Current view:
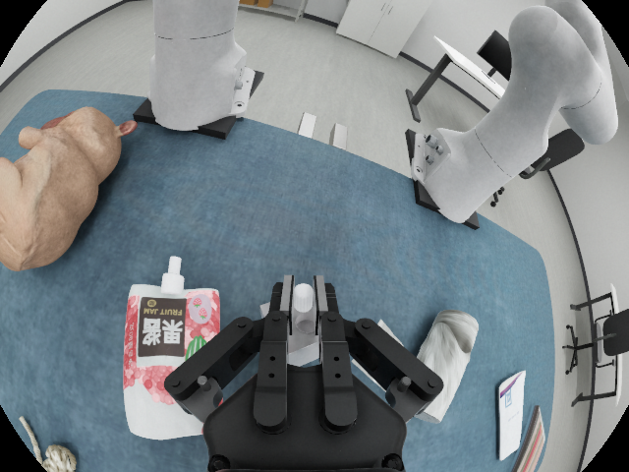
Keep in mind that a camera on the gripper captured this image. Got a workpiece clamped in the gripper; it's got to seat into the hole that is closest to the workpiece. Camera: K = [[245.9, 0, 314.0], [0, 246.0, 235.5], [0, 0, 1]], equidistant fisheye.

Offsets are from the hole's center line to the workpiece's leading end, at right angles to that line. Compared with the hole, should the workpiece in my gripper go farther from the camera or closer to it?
It should go closer to the camera.
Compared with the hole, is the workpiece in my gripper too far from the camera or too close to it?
It's too far from the camera.
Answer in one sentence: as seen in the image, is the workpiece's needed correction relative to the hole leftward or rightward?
Its needed correction is rightward.
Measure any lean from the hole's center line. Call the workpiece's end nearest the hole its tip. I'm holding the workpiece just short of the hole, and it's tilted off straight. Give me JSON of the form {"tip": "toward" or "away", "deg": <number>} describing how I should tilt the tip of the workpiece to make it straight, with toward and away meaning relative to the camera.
{"tip": "away", "deg": 5}
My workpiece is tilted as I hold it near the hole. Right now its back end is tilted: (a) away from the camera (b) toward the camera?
a
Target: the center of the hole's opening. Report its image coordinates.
(307, 322)
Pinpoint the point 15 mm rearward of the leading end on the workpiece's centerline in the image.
(303, 292)
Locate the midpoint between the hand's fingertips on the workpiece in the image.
(303, 291)
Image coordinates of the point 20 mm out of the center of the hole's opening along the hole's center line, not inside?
(308, 308)
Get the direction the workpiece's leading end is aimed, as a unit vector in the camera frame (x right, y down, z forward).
[-0.05, 0.82, 0.57]
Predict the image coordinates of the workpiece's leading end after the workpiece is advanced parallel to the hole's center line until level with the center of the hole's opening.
(302, 315)
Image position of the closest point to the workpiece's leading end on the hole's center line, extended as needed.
(307, 313)
